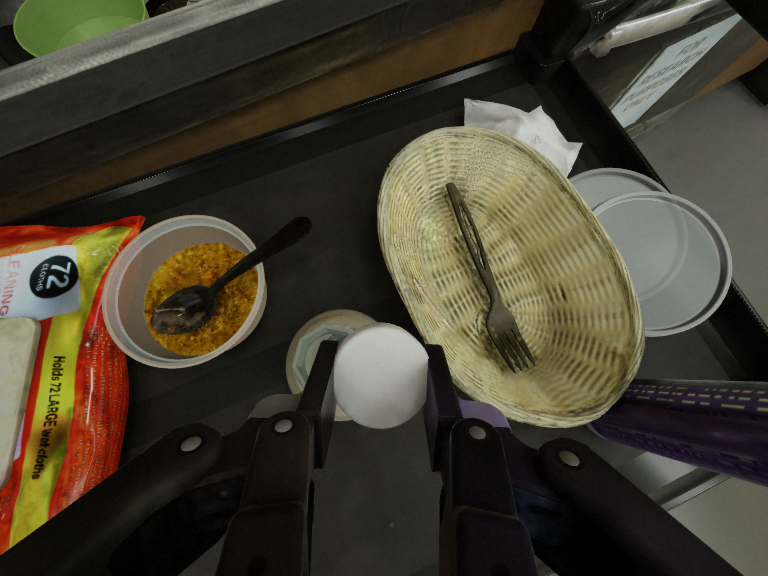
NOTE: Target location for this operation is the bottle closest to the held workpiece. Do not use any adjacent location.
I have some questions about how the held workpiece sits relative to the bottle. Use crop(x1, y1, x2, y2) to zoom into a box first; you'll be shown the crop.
crop(240, 240, 500, 500)
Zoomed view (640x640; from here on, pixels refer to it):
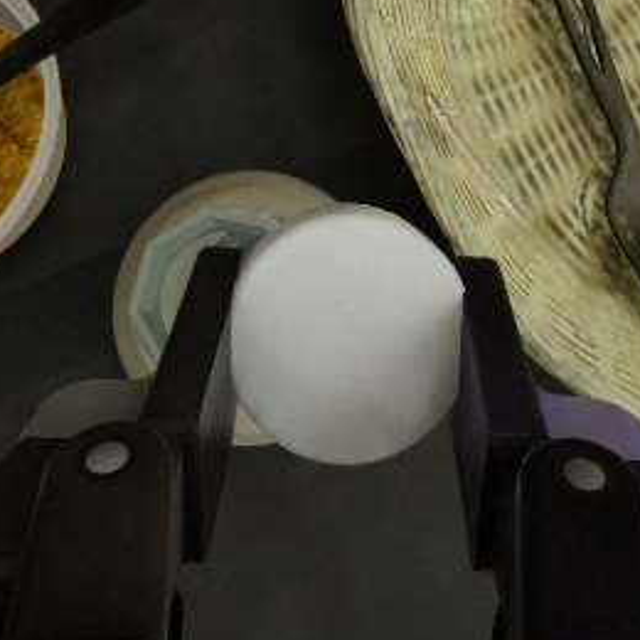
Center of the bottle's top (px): [217, 294]
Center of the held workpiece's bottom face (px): [344, 316]
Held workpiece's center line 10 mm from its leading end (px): [348, 331]
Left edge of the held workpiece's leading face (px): [230, 317]
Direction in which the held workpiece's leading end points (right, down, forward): [-0.07, 0.04, 1.00]
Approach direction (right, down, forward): [-0.01, 0.26, 0.97]
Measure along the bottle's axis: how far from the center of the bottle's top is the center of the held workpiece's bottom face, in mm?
Hard to tell when looking along the axis: about 0 to 14 mm. A look from the side would help.
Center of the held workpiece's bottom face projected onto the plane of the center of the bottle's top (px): [344, 316]
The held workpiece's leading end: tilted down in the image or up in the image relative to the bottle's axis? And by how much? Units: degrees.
13° up
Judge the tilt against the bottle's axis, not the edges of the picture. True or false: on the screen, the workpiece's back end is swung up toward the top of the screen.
False
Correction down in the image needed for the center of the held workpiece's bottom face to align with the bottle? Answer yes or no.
No
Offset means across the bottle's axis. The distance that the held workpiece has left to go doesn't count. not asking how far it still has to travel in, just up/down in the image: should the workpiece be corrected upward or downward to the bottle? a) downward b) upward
b
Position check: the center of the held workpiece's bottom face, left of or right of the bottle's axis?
Right
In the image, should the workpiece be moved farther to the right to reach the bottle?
No
